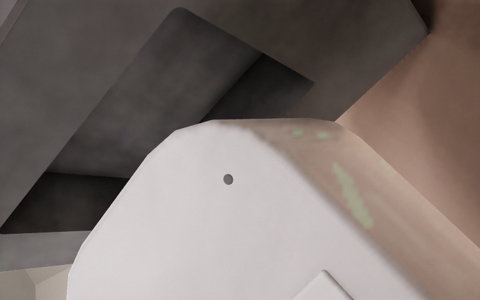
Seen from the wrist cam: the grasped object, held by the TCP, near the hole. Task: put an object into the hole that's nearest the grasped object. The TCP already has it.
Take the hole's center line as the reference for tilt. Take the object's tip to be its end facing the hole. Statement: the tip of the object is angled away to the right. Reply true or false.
false
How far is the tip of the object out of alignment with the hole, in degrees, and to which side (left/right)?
10 degrees, left
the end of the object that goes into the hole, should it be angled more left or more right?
right
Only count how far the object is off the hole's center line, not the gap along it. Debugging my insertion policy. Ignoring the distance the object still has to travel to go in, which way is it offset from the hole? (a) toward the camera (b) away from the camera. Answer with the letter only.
b
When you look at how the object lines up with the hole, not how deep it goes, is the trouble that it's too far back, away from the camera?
Yes
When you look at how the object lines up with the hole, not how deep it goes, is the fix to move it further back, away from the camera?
No
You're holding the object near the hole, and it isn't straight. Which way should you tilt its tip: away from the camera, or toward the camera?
away
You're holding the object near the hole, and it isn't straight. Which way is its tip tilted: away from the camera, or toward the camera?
toward
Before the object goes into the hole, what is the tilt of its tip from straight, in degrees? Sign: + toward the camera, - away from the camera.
+8°
